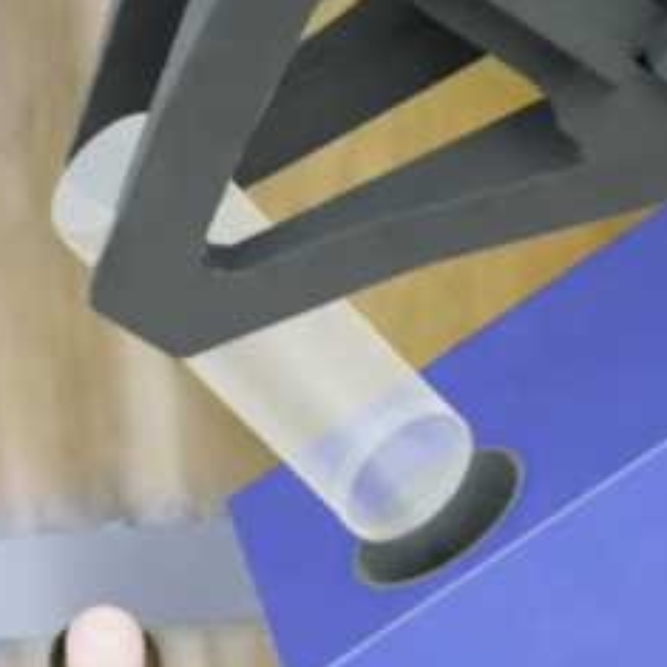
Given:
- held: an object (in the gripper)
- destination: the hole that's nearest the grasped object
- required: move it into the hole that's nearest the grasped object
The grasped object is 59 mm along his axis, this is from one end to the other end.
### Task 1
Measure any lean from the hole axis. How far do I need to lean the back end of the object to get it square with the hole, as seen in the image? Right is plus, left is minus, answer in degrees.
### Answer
7°
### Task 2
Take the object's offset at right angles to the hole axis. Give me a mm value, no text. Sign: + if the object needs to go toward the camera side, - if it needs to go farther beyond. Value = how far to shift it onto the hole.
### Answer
-5.7
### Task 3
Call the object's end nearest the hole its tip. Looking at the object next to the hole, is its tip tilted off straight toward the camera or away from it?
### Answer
Its tip is tilted off away from the camera.
